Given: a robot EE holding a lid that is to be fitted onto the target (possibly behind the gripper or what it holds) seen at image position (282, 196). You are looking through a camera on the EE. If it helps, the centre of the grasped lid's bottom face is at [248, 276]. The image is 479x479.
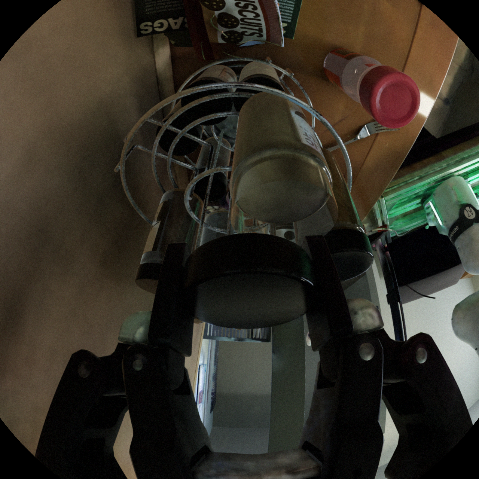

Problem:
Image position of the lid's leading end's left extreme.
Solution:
[187, 279]

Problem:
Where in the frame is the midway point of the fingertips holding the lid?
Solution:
[246, 252]

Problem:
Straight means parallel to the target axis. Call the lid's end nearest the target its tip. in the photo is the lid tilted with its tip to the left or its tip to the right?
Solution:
left

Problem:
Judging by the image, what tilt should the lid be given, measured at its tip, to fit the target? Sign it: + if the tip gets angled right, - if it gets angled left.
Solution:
3.9°

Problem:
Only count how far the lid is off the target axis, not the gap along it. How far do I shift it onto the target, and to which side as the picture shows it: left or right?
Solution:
13.7 mm to the right

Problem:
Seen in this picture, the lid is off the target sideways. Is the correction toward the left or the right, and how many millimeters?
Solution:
Toward the right, 13.7 mm

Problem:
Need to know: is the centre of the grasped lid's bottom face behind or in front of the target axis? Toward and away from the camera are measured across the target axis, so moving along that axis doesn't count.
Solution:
Behind

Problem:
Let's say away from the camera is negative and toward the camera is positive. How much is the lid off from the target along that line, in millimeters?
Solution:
-7.3 mm

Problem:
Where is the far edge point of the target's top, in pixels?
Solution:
[280, 224]

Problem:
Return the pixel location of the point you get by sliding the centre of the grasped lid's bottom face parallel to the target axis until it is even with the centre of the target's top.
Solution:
[250, 209]

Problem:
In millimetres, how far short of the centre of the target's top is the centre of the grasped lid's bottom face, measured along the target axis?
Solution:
31.3 mm

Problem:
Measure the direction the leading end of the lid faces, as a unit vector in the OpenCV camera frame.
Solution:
[0.00, -0.74, 0.67]

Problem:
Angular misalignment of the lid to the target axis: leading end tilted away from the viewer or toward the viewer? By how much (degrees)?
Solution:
9.5 deg away
